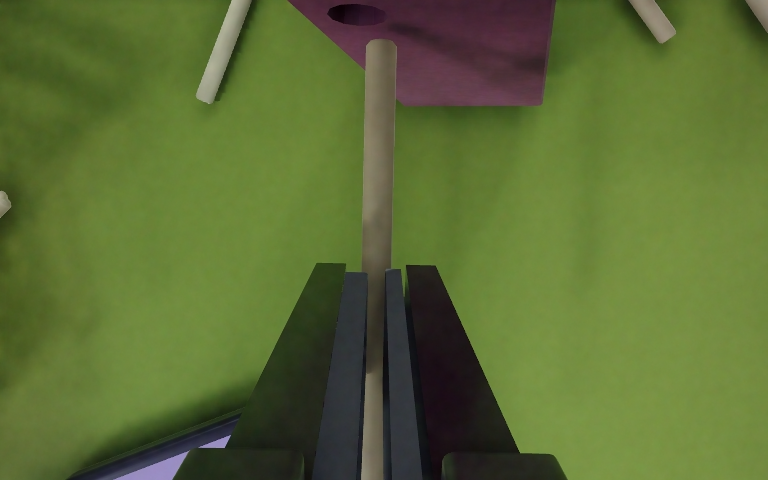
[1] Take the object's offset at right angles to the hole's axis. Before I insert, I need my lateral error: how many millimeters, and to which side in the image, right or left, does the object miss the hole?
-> 3.4 mm, right

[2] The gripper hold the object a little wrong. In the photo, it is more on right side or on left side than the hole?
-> Right side

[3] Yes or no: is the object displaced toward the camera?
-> No

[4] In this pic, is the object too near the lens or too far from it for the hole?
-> Too far
